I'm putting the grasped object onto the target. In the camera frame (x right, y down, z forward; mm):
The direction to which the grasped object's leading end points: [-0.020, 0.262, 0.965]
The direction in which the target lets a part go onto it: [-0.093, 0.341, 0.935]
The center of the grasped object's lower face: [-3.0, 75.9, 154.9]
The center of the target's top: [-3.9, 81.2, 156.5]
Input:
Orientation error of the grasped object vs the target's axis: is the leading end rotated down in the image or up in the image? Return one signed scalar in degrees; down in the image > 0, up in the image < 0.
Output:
-4.9

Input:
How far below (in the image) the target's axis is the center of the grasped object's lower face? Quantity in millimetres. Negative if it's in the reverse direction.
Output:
-4.4

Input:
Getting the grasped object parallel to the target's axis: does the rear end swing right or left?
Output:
Right

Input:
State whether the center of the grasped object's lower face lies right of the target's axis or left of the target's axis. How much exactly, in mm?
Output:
Right, 0.6 mm
